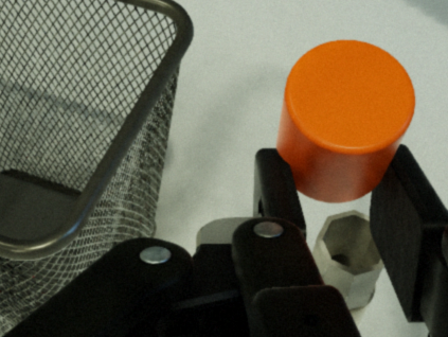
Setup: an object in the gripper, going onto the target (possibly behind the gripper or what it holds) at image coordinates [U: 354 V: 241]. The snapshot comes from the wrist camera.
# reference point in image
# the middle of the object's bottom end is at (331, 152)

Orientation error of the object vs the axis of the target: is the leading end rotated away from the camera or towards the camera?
away

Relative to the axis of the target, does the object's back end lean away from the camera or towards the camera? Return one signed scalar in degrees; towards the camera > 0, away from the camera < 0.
12
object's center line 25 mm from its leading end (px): (349, 96)
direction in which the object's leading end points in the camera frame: [0.01, 0.39, 0.92]
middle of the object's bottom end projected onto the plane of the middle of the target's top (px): (310, 237)
